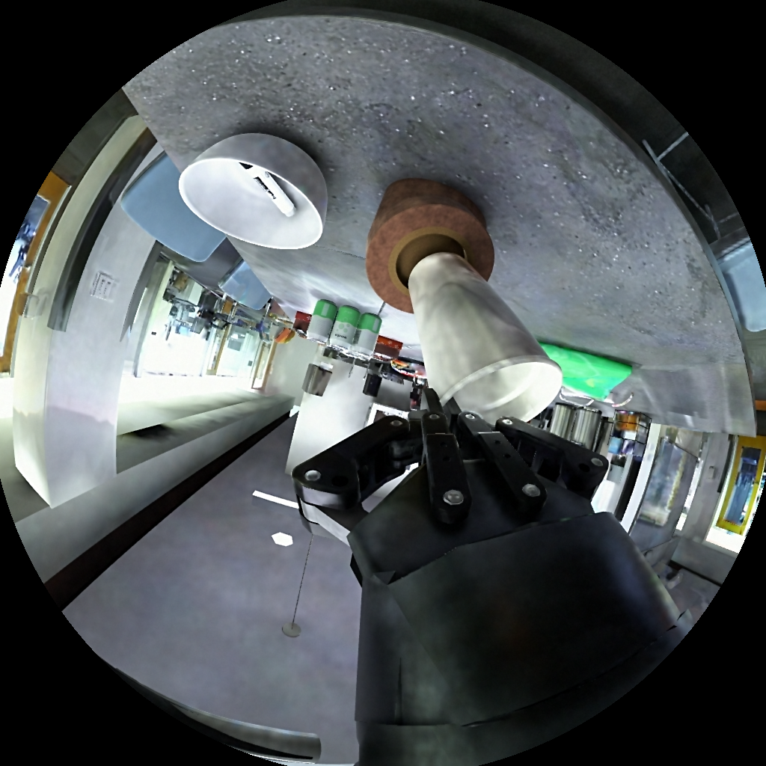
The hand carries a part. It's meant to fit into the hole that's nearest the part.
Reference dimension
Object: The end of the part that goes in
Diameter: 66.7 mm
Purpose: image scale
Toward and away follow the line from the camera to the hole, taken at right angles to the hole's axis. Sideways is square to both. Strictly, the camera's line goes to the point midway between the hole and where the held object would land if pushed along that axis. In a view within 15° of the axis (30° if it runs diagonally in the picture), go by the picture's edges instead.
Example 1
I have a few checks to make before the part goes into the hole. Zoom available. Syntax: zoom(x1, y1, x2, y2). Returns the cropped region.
zoom(220, 170, 530, 480)
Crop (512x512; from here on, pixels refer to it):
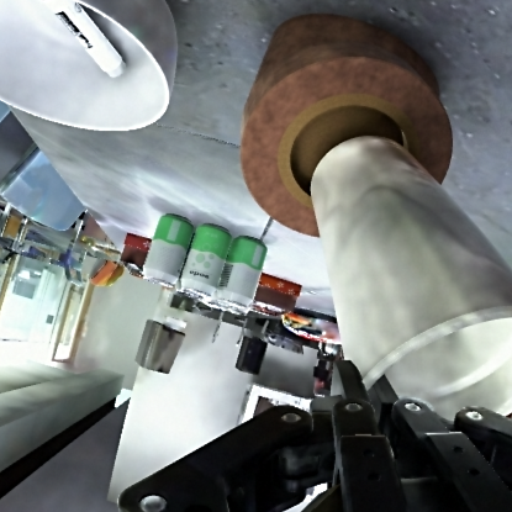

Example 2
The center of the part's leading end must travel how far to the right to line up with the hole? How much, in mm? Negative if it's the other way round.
-3

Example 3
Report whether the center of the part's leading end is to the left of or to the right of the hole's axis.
right

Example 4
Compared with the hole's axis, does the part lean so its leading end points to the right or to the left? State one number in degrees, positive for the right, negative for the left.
-5

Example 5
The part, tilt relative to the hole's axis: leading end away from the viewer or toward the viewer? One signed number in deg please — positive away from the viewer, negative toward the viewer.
0

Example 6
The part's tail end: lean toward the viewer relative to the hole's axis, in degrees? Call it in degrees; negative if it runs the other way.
0

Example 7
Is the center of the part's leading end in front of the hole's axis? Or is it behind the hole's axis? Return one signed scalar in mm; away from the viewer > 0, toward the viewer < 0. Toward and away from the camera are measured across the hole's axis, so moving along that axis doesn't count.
17

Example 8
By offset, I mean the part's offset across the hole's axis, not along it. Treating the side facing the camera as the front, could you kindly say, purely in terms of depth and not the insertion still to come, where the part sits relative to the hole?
Behind it

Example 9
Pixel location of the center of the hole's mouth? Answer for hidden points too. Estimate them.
(350,159)

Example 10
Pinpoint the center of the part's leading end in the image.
(363,182)

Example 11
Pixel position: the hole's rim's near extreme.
(330,109)

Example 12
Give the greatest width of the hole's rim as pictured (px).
119

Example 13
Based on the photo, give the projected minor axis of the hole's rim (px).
99

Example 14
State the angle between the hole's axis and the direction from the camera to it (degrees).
32

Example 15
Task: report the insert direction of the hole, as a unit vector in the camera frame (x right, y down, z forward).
[-0.04, -0.82, 0.58]

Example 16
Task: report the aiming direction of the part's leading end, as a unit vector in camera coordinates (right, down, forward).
[-0.13, -0.79, 0.61]

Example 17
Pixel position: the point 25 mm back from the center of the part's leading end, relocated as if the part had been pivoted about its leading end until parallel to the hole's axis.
(372,207)

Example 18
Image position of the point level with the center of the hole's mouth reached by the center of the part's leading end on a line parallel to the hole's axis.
(362,179)

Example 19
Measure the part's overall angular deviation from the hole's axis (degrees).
5
